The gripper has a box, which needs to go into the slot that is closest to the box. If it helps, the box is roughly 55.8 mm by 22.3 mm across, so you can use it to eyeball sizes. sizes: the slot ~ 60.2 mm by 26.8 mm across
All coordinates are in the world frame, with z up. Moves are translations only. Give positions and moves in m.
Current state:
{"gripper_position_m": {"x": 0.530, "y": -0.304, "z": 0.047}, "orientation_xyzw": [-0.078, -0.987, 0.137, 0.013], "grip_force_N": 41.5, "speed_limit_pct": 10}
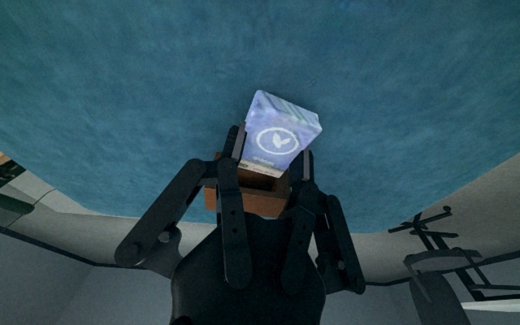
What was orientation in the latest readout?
[-0.078, -0.987, 0.137, 0.013]

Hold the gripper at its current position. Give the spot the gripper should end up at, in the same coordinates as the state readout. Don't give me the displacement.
{"x": 0.530, "y": -0.304, "z": 0.047}
